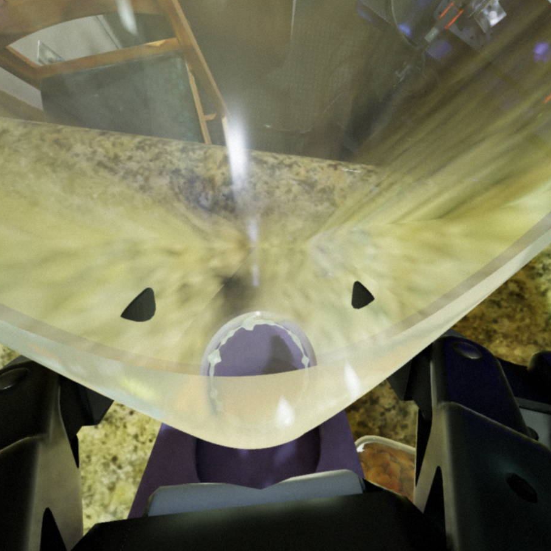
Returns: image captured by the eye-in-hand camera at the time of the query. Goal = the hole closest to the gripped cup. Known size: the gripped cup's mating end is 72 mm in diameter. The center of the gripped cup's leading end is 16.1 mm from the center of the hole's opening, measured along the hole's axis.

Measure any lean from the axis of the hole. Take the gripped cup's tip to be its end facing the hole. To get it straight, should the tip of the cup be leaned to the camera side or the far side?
Lean it 15.2° to the camera side.

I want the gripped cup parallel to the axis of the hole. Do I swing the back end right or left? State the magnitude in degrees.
0.5° right

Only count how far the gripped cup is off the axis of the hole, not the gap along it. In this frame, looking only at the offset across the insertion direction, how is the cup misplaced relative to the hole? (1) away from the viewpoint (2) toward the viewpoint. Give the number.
1

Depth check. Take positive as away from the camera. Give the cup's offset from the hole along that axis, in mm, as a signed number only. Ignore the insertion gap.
+16.4

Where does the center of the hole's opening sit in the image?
(258, 414)

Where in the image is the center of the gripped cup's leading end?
(259, 368)

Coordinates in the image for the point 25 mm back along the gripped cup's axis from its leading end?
(258, 350)

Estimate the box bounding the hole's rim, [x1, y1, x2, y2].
[191, 356, 323, 514]

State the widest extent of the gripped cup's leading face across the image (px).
120

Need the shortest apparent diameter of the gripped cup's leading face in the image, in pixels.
106

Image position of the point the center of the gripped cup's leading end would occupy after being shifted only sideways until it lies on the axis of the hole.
(258, 397)

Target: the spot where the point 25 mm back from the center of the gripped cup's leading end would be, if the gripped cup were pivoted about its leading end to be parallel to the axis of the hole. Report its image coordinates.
(259, 338)

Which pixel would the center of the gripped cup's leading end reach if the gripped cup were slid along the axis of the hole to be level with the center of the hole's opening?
(259, 384)
